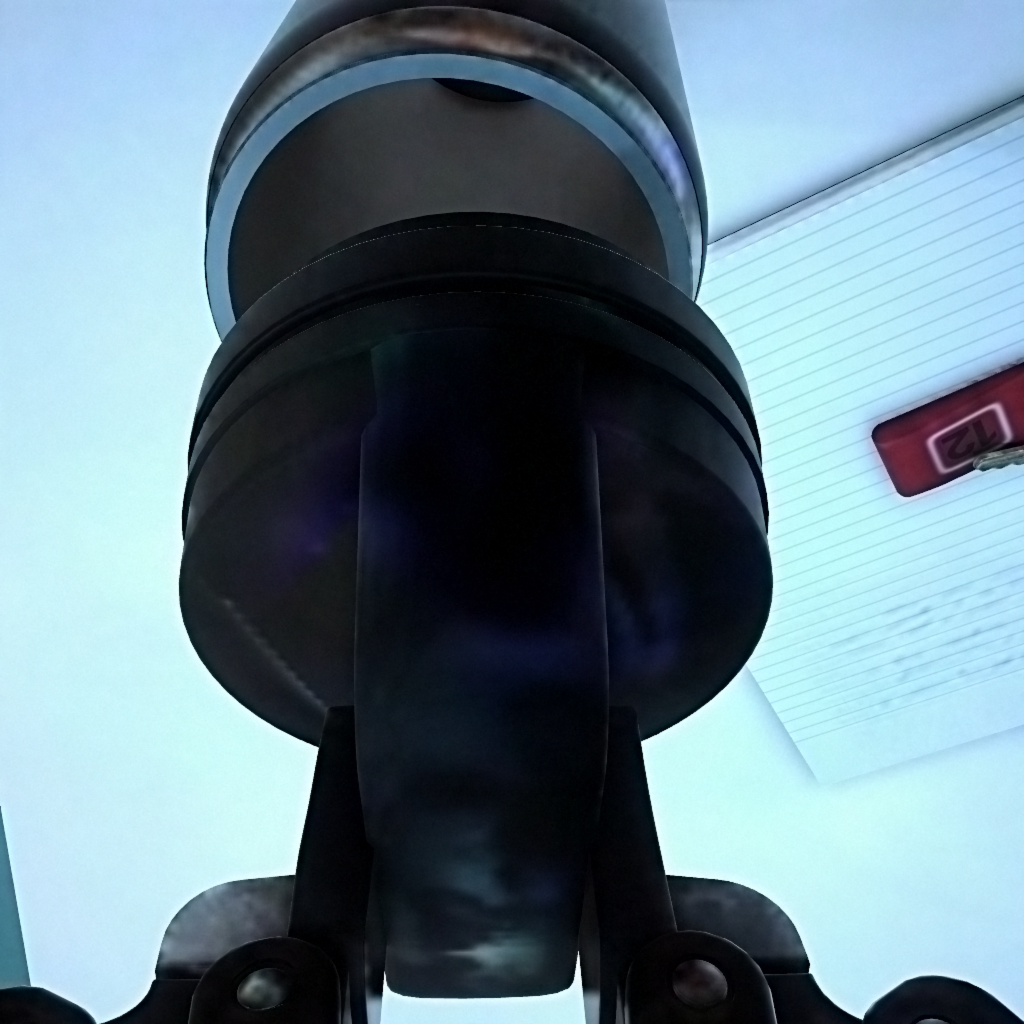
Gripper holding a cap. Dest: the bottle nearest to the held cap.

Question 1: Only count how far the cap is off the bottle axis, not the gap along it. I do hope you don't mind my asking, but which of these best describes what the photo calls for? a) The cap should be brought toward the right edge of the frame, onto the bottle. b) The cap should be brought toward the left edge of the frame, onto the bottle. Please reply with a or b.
b
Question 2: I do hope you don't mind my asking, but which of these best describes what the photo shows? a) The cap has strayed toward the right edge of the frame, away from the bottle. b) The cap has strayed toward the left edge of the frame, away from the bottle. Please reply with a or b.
a
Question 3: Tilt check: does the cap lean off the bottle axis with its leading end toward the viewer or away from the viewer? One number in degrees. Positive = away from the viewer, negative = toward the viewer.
-9.7
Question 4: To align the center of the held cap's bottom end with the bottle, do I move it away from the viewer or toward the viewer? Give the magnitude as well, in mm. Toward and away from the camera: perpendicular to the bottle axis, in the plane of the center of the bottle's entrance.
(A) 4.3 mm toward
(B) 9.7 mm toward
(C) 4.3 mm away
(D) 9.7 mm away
A
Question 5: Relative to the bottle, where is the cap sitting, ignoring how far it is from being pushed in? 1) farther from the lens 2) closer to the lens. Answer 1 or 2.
1
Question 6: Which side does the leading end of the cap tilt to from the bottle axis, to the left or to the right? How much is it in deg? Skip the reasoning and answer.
Left, 5.1°
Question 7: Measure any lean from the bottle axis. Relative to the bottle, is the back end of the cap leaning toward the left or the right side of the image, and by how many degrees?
Toward the right side, 5.1 degrees
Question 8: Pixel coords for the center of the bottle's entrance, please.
(448, 299)
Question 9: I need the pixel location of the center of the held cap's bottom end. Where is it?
(476, 415)
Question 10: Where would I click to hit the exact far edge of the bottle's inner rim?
(425, 476)
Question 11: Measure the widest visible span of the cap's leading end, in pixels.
483 px
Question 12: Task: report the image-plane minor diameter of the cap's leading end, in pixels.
355 px
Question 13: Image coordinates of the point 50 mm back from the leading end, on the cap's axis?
(479, 708)
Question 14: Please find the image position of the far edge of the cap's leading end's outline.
(449, 567)
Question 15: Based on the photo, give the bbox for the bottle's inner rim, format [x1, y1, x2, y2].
[226, 75, 669, 478]
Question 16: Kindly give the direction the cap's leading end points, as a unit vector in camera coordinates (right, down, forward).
[-0.03, -0.74, 0.67]
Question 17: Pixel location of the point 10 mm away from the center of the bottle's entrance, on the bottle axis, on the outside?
(443, 330)
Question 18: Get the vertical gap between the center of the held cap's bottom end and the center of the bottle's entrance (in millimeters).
25.7 mm
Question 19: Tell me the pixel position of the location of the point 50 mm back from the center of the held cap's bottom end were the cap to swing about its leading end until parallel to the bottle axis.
(449, 658)
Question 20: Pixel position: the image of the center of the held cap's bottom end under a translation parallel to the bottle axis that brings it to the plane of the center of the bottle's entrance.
(485, 328)
